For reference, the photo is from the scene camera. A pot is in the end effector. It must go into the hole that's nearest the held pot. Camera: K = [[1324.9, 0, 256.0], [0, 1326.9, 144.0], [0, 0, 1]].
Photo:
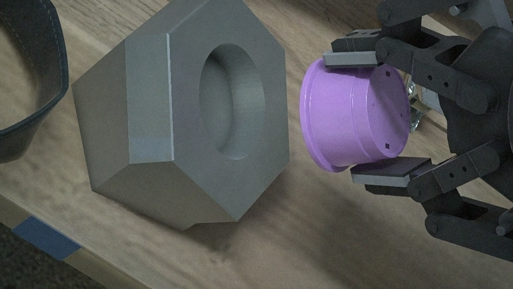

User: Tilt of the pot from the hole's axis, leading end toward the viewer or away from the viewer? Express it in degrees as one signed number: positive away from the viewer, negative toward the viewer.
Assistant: -1
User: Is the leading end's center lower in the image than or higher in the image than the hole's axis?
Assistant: Lower
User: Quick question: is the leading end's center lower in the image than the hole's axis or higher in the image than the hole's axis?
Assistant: Lower
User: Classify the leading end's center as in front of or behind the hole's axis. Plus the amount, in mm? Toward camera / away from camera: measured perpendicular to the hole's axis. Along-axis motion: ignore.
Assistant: Behind, 11.8 mm
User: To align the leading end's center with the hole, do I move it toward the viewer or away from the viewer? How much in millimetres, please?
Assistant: Toward, 11.8 mm
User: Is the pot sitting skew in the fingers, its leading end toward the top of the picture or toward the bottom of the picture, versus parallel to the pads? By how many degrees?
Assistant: 0 degrees
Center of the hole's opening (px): (233, 101)
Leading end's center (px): (328, 115)
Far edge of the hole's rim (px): (264, 98)
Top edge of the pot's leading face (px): (322, 57)
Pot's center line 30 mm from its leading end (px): (381, 110)
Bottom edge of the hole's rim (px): (238, 159)
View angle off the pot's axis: 61 degrees
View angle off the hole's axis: 56 degrees
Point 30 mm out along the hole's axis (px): (282, 96)
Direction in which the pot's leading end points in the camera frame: [-0.84, 0.07, 0.53]
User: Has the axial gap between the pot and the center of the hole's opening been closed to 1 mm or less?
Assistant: No
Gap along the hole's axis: 48.9 mm
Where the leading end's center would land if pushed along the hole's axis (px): (247, 122)
